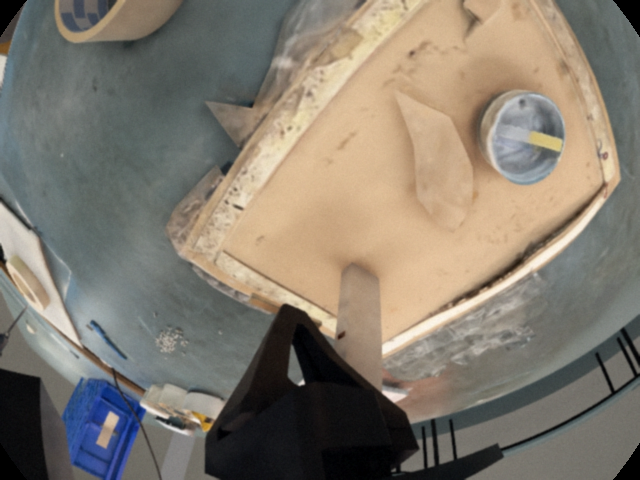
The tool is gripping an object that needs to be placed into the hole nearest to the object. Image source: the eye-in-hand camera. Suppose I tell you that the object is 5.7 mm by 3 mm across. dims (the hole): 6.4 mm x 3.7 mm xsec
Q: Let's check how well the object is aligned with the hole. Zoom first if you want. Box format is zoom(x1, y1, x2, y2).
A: zoom(280, 290, 380, 390)
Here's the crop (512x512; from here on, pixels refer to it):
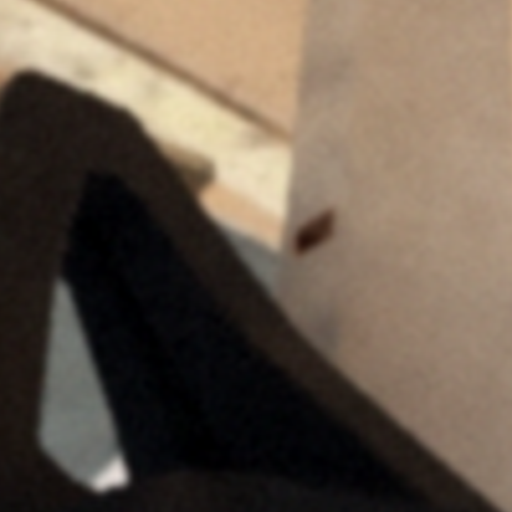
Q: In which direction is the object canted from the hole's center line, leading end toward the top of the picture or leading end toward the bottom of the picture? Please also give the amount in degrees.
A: Can't tell exactly from this view: probably between 9 degrees up and 19 degrees down. I'd look again from closer, or from another side.
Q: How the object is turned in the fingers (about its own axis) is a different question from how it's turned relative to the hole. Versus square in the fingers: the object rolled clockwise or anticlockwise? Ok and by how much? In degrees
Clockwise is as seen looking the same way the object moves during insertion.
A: Unclear from this view: probably between 15 degrees clockwise and 32 degrees anticlockwise. I'd look again from closer, or from another side.
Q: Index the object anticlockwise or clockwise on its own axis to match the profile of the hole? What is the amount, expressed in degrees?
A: Unclear from this view: probably between 39 degrees clockwise and 8 degrees anticlockwise. I'd look again from closer, or from another side.
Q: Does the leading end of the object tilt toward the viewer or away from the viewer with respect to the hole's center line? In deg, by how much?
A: Can't tell exactly from this view: somewhere between 16 degrees toward and 13 degrees away. A closer look or another angle would help.
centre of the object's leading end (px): (202, 183)
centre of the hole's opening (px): (313, 233)
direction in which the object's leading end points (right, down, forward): [0.79, 0.46, 0.40]
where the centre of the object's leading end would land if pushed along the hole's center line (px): (315, 236)
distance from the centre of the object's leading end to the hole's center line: 0.6 mm
